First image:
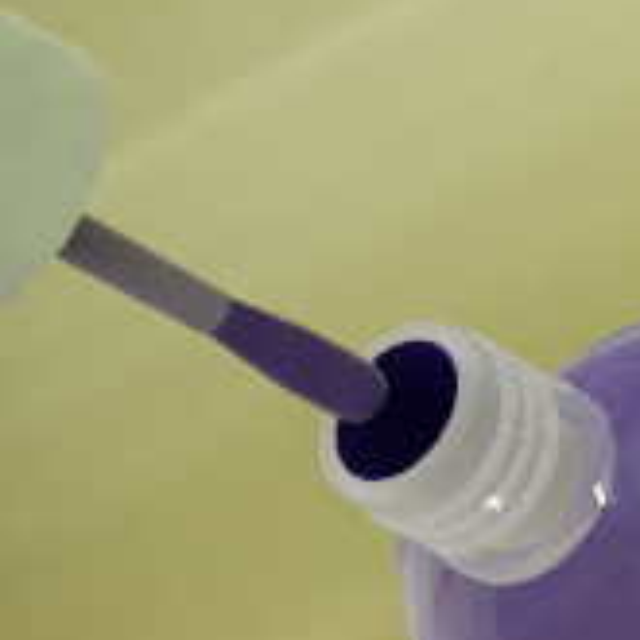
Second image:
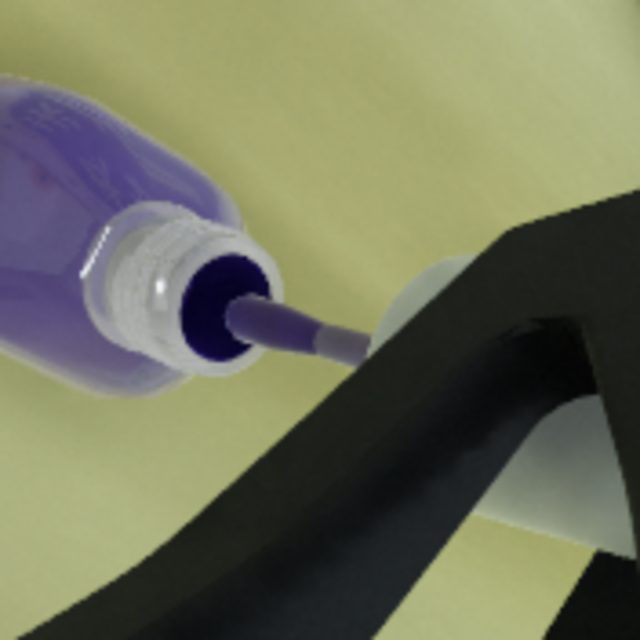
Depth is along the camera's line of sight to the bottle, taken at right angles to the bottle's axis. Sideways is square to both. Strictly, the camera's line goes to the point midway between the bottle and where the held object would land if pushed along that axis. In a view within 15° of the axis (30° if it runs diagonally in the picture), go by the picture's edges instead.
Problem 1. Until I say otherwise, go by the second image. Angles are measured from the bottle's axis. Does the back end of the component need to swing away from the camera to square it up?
Yes
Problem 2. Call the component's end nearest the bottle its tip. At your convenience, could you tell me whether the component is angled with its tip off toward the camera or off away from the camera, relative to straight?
Away
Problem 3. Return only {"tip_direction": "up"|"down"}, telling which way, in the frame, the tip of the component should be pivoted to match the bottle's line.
{"tip_direction": "up"}
